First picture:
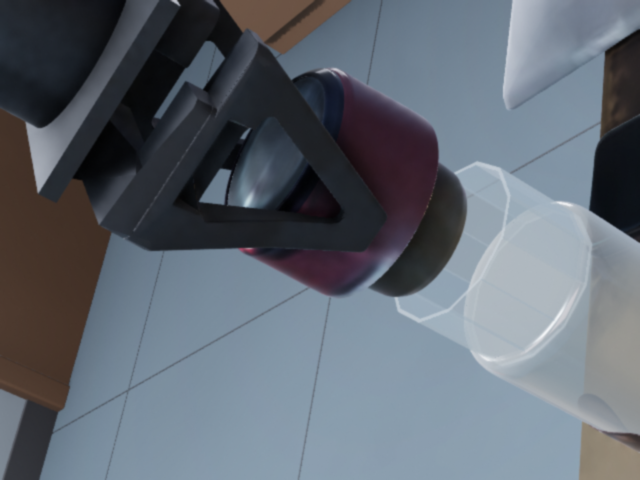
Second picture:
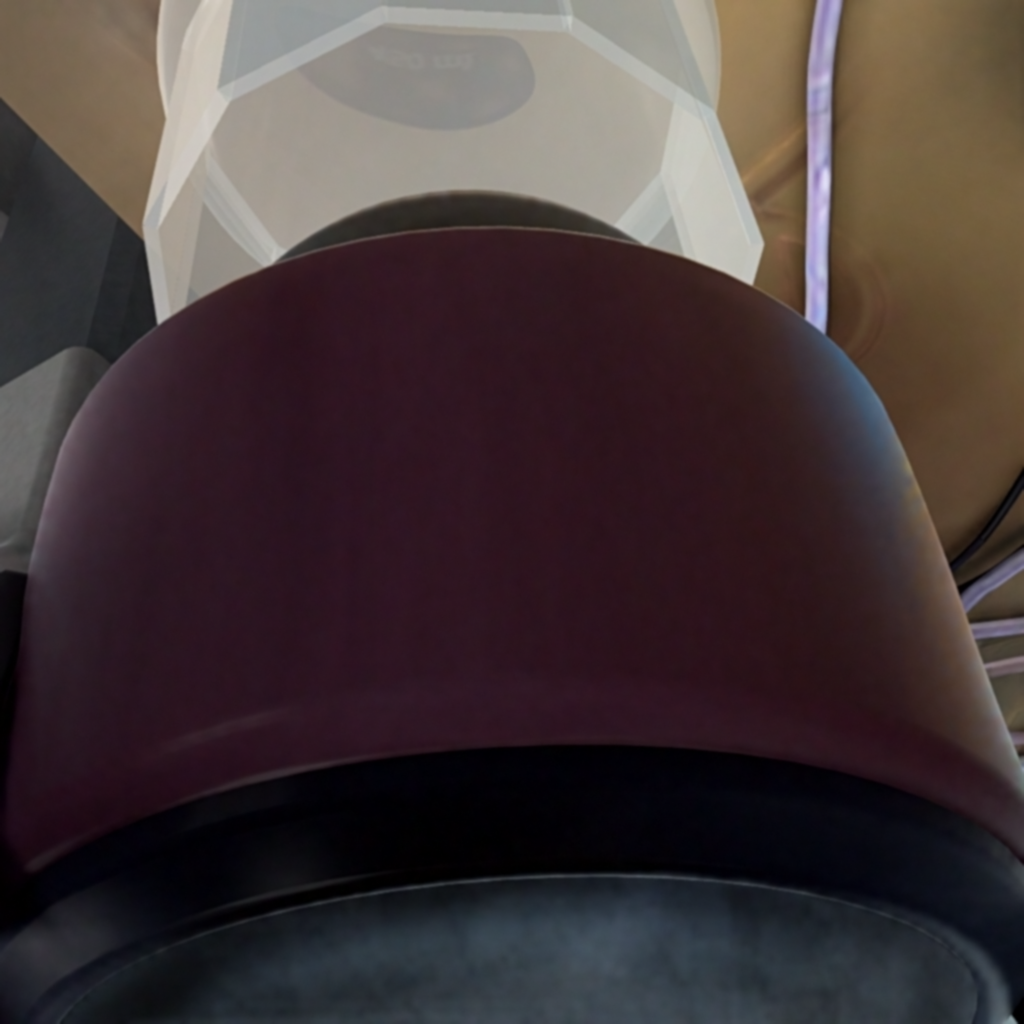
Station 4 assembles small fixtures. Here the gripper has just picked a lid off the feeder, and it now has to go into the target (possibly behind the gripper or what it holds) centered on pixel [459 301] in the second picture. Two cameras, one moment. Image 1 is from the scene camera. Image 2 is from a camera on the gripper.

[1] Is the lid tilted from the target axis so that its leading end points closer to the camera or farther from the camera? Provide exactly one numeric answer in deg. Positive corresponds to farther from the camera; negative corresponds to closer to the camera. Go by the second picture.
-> 0
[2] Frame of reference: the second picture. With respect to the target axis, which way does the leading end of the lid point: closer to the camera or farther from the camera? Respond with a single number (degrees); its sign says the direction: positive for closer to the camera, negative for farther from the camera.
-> 0
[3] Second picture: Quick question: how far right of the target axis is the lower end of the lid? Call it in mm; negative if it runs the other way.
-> 0
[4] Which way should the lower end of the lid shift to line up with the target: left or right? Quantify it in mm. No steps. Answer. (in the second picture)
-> 0 mm
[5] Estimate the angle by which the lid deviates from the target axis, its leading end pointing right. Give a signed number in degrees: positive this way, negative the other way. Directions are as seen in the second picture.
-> 1
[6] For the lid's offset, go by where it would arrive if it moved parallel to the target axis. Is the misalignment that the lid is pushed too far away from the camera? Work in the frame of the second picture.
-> Yes
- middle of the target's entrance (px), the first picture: (448, 240)
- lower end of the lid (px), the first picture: (425, 237)
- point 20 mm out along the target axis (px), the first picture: (404, 215)
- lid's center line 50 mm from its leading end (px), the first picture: (309, 173)
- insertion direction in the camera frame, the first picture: [0.79, 0.43, 0.44]
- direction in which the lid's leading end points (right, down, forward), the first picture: [0.80, 0.42, 0.43]
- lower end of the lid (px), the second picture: (469, 383)
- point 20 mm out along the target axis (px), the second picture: (469, 437)
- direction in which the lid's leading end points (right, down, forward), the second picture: [-0.07, -0.74, 0.67]
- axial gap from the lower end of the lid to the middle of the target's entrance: 9 mm
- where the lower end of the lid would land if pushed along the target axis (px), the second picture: (464, 325)
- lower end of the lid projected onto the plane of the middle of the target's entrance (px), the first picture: (445, 248)
